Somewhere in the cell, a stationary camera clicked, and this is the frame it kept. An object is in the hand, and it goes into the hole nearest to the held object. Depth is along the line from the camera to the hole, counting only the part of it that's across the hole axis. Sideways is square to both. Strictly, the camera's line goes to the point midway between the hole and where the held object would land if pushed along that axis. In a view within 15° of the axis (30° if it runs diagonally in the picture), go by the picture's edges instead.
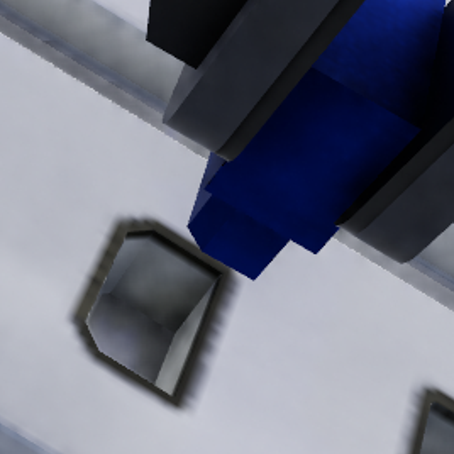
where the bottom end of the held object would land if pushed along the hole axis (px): (146, 319)
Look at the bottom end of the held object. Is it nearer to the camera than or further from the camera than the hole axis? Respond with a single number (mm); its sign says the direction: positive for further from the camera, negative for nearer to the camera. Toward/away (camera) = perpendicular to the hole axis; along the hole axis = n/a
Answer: -2.5
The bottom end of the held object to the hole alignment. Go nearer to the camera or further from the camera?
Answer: further
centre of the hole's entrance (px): (153, 303)
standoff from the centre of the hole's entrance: 19.3 mm
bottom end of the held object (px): (234, 205)
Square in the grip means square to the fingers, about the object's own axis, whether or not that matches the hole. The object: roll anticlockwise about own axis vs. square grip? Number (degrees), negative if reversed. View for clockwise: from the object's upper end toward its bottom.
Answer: +1
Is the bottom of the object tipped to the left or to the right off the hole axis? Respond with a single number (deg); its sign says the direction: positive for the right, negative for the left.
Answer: -1
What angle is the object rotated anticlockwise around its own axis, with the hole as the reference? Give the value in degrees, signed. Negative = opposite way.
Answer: +4
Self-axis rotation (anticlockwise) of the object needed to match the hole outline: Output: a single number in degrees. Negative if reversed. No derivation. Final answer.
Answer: -4
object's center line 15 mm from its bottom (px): (314, 105)
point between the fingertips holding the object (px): (341, 80)
